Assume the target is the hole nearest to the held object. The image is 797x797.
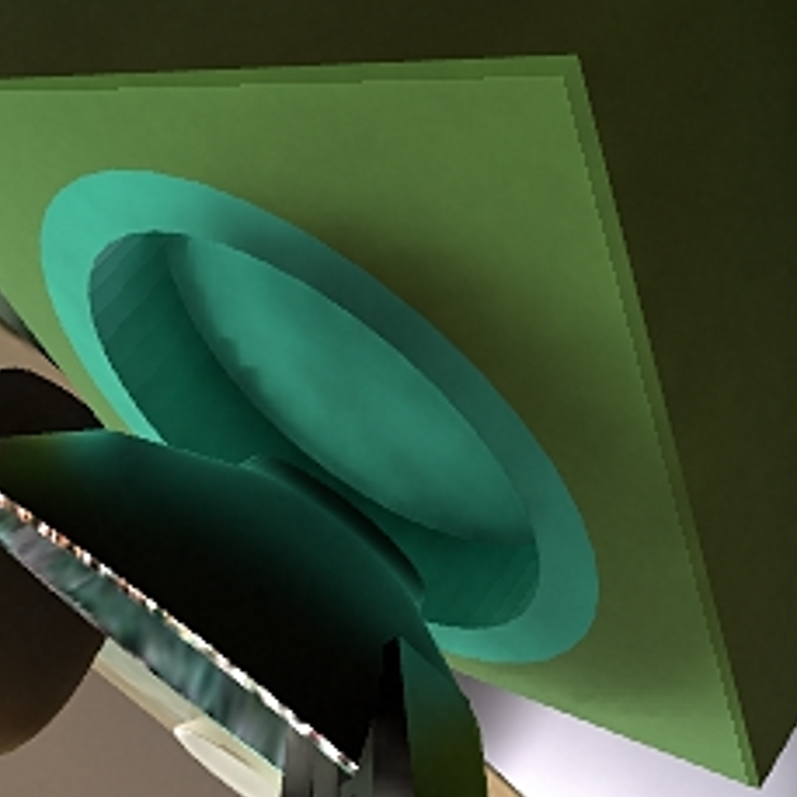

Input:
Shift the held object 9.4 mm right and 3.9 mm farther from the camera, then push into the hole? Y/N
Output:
No. That move goes the wrong way. Swing the held object's back end 7° closer to the camera, pivoting on its leading end. Move the held object 9.4 mm left and 3.9 mm farther from the camera. Then guide it straight in.
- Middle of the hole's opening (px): (304, 456)
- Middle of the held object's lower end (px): (336, 530)
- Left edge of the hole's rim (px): (88, 282)
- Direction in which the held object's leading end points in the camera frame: [0.61, -0.78, 0.16]
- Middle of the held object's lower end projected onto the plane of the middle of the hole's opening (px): (366, 490)
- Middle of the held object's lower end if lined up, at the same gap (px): (273, 494)
